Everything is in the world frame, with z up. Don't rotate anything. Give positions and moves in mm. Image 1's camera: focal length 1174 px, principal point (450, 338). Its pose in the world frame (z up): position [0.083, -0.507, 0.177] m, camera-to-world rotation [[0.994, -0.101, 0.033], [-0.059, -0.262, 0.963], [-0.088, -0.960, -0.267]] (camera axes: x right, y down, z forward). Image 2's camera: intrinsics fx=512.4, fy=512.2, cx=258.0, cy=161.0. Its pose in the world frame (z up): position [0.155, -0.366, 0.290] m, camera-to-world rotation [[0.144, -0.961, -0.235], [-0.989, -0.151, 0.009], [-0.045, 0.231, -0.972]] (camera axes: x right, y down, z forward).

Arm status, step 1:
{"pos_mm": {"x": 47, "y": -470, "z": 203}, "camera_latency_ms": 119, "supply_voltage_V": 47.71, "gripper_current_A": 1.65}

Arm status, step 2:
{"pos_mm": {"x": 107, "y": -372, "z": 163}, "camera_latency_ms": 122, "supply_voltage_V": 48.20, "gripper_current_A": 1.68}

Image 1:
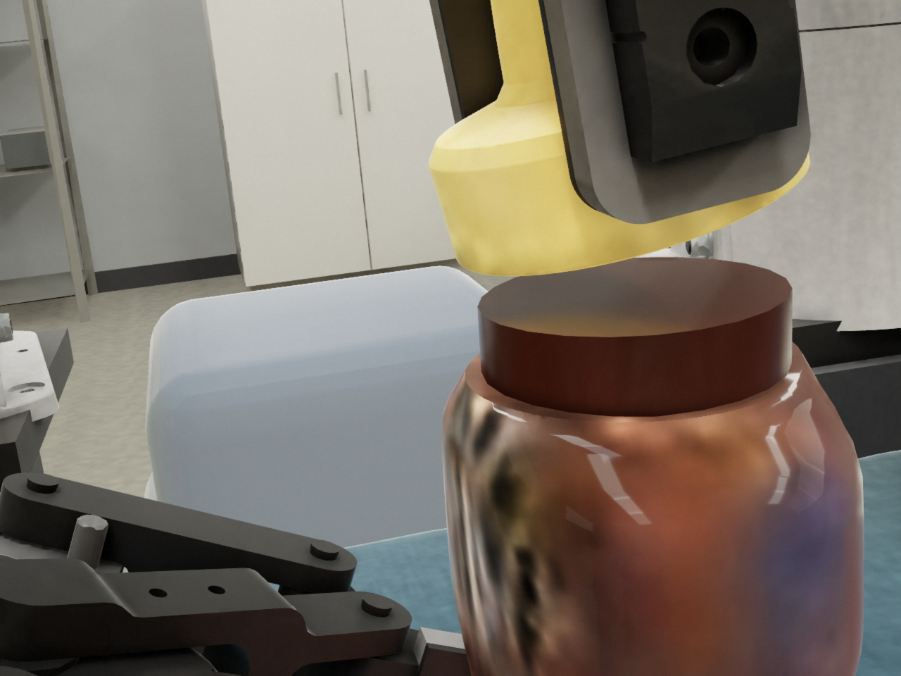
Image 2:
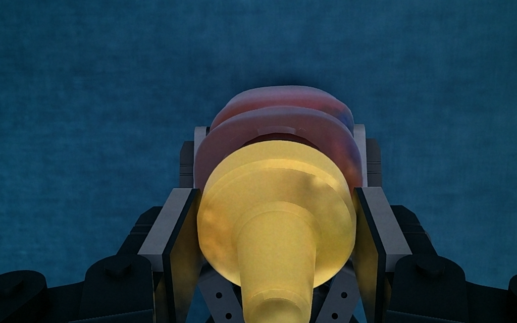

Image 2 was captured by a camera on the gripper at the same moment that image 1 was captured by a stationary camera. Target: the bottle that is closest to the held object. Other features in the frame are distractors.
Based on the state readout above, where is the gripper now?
{"x": 107, "y": -372, "z": 163}
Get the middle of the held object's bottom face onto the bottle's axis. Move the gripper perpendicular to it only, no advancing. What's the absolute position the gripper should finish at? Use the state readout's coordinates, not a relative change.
{"x": 107, "y": -372, "z": 163}
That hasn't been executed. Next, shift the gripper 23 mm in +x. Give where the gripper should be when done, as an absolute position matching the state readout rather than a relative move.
{"x": 130, "y": -372, "z": 163}
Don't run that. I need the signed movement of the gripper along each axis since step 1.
{"x": 60, "y": 98, "z": -40}
